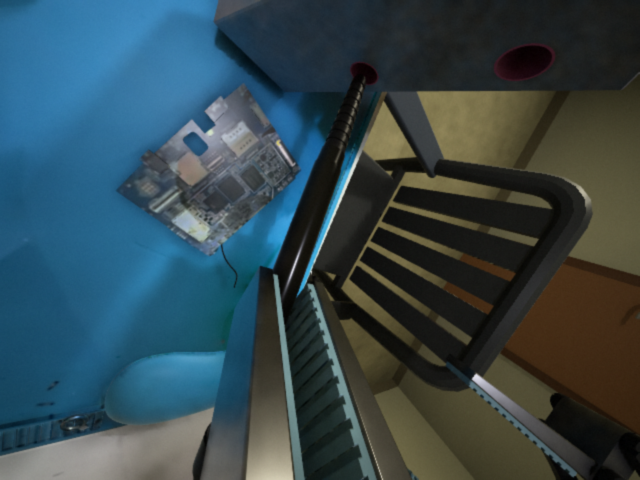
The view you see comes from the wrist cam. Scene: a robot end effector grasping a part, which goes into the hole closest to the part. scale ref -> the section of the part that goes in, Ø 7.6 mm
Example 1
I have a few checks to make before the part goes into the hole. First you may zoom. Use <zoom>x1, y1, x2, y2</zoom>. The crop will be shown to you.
<zoom>310, 10, 430, 130</zoom>
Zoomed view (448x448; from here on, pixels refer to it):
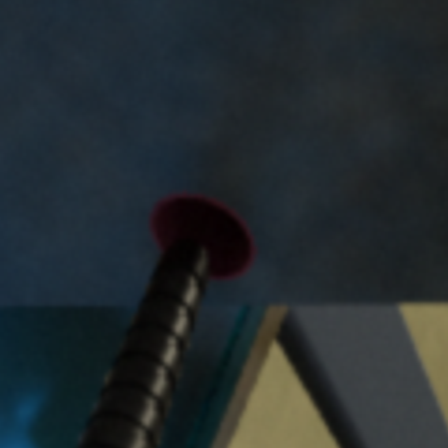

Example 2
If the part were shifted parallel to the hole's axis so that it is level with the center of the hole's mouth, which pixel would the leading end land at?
(192, 247)

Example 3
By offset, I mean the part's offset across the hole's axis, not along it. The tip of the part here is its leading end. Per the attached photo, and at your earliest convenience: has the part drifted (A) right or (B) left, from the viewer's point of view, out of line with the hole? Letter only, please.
B

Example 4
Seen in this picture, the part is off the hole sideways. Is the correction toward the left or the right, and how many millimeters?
Toward the right, 1 mm

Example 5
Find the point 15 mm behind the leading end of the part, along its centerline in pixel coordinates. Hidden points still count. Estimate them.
(146, 370)

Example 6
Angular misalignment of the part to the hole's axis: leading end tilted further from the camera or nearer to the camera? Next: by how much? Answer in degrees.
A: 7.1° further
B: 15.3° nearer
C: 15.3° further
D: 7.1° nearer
C

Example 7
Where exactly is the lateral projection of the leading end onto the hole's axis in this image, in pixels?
(197, 250)

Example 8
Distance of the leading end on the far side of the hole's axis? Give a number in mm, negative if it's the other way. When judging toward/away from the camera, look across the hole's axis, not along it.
2

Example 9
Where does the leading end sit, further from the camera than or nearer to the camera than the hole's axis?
further
